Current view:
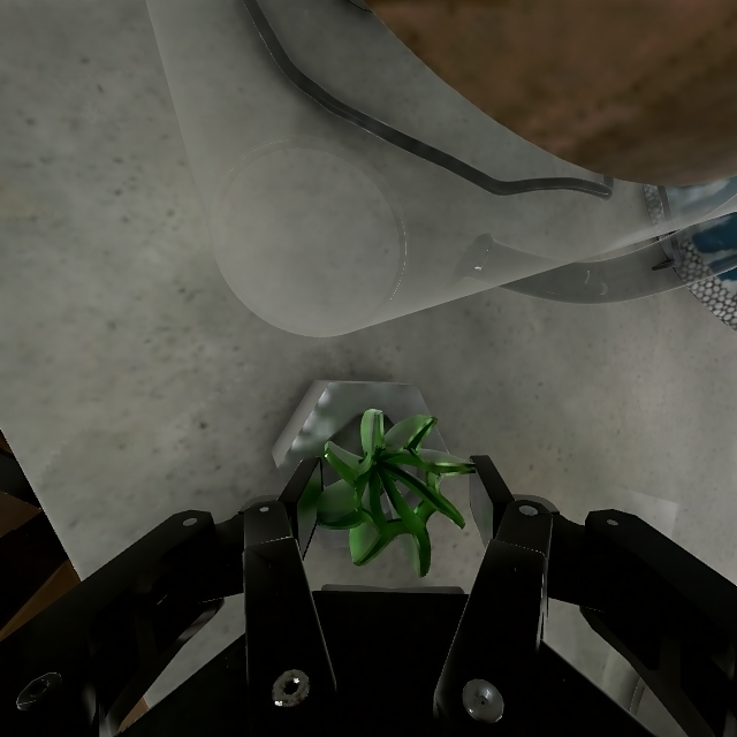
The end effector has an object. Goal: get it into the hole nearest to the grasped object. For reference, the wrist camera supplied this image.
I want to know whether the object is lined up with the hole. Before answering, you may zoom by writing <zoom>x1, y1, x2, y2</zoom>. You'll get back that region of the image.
<zoom>240, 330, 460, 550</zoom>
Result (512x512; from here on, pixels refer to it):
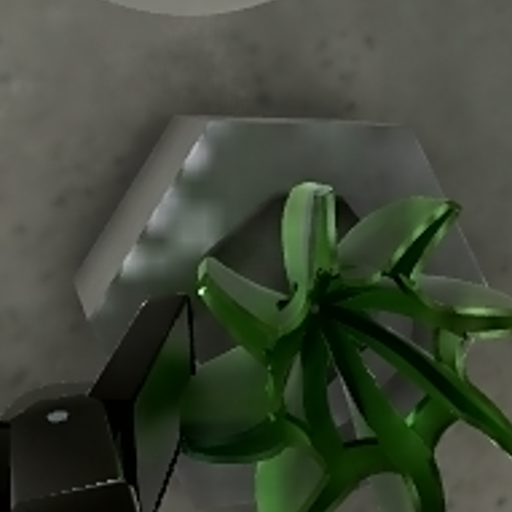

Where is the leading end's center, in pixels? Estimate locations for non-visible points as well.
(315, 308)

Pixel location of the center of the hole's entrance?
(309, 310)

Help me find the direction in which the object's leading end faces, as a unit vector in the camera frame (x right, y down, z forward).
[-0.16, 0.04, 0.99]

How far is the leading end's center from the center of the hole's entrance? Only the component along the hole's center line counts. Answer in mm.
3.1 mm

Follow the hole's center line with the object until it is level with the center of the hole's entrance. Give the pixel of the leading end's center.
(310, 305)

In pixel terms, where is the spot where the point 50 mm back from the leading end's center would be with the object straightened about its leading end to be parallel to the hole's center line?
(427, 389)

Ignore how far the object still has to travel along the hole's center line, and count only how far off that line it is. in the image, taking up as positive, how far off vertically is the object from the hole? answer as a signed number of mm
+1.1 mm

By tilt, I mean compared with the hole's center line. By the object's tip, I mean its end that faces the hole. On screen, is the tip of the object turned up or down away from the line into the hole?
down

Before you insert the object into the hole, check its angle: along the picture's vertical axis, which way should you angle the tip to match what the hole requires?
Up

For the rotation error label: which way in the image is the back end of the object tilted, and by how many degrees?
Left, 10°

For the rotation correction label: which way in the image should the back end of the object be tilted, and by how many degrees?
Right, 10°
